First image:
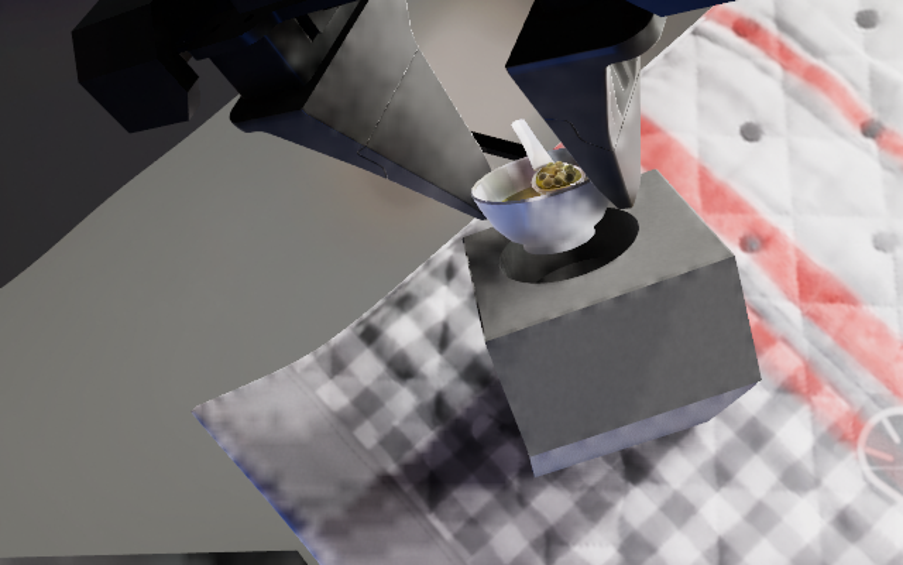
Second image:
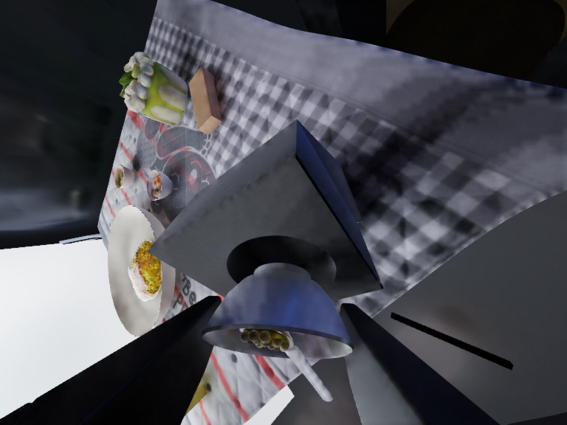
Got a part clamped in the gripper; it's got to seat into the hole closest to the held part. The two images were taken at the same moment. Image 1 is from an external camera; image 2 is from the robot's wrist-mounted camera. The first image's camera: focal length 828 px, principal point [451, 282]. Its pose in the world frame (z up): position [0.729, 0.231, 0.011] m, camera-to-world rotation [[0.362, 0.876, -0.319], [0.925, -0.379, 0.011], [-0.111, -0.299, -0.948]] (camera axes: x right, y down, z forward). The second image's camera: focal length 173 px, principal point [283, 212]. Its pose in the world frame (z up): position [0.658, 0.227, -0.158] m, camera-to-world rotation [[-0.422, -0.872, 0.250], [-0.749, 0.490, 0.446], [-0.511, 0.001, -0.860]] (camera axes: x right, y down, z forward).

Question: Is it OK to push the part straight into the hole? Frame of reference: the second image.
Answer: Not yet. Tilt the part's back end 5.9° towards the camera, pivoting on its leading end. Shift the part 0.6 mm left and 2.4 mm away from the camera. Then push it straight in.
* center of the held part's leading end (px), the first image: [559, 238]
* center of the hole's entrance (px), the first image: [567, 243]
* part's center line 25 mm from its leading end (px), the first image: [537, 156]
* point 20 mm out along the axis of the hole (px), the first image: [547, 181]
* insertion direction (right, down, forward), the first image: [0.33, 0.83, 0.45]
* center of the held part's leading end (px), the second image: [281, 277]
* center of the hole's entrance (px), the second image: [280, 273]
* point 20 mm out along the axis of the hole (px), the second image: [275, 334]
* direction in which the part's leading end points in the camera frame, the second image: [0.07, -0.69, 0.72]
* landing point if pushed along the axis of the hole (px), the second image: [282, 270]
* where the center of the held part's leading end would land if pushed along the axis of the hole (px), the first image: [561, 247]
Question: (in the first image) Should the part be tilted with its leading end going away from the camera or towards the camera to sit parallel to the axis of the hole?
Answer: away
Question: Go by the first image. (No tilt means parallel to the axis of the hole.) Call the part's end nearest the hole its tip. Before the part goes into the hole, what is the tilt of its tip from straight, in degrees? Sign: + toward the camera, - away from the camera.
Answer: +4.9°
